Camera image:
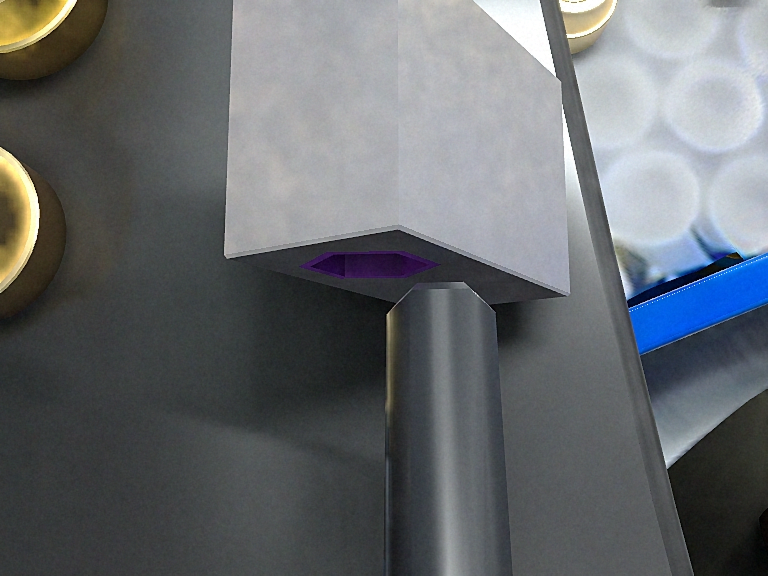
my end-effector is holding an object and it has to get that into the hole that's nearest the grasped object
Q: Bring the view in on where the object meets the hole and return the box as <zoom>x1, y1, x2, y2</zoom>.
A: <zoom>120, 100, 570, 550</zoom>
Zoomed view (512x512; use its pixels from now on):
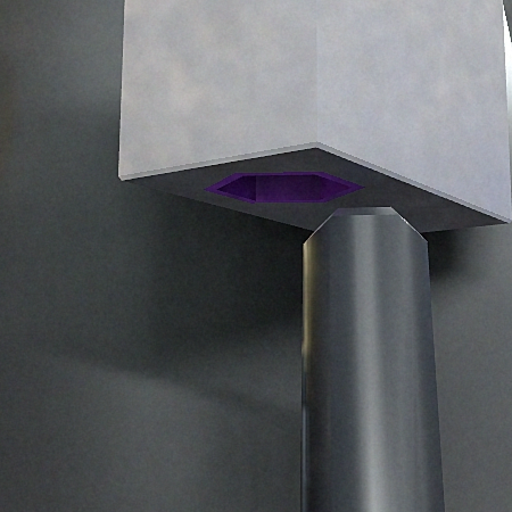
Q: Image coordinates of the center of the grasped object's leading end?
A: x=364, y=230
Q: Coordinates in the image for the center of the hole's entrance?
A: x=283, y=188
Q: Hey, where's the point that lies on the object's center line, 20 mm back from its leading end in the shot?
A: x=368, y=365
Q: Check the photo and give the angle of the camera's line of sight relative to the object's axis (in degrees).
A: 59.2
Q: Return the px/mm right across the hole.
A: 6.7
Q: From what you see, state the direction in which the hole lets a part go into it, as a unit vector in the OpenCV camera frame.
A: [0.00, -0.98, 0.19]
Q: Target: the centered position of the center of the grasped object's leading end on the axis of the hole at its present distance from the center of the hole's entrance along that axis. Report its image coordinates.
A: x=283, y=240
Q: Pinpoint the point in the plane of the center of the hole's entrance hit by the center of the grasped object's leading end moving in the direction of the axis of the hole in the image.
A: x=363, y=175
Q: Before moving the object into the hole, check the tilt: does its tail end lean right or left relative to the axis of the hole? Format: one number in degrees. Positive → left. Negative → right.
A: 0.3
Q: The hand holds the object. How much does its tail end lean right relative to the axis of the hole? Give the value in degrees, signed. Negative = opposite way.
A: -0.3
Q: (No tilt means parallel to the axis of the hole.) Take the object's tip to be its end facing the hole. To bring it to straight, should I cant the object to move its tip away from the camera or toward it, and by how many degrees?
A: Tip toward the camera, 20.9°
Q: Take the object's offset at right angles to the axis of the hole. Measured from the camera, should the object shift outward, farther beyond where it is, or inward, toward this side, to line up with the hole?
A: Outward
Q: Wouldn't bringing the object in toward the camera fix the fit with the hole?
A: No
